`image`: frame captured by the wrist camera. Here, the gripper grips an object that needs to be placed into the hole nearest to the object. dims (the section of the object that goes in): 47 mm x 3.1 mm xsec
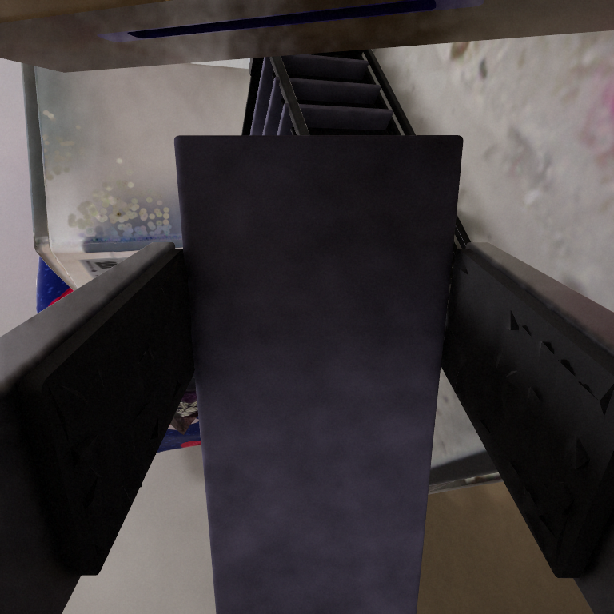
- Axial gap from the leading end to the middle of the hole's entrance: 15.4 mm
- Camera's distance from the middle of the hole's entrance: 7.5 cm

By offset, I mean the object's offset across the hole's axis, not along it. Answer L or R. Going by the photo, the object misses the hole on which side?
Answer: R

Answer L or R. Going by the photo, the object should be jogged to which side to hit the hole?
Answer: L
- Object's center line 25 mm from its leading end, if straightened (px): [316, 283]

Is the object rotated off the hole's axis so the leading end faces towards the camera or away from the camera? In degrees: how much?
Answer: 1 degree away

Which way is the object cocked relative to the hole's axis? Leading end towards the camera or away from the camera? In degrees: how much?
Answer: 1 degree away

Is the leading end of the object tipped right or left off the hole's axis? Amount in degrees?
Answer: 0 degrees
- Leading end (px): [318, 135]

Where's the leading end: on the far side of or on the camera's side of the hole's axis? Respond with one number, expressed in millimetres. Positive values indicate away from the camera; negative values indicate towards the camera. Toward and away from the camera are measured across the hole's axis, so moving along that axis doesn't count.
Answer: 1.5

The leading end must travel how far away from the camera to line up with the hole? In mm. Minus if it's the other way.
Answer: -1.5
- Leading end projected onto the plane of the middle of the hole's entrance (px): [320, 25]
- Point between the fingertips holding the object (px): [319, 309]
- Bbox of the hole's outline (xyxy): [134, 1, 435, 37]

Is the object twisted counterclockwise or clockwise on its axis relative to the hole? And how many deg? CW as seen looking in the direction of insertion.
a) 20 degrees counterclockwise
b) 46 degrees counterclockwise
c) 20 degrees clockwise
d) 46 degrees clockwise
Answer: c
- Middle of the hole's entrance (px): [266, 21]
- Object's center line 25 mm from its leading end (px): [317, 284]
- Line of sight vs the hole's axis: 75 degrees
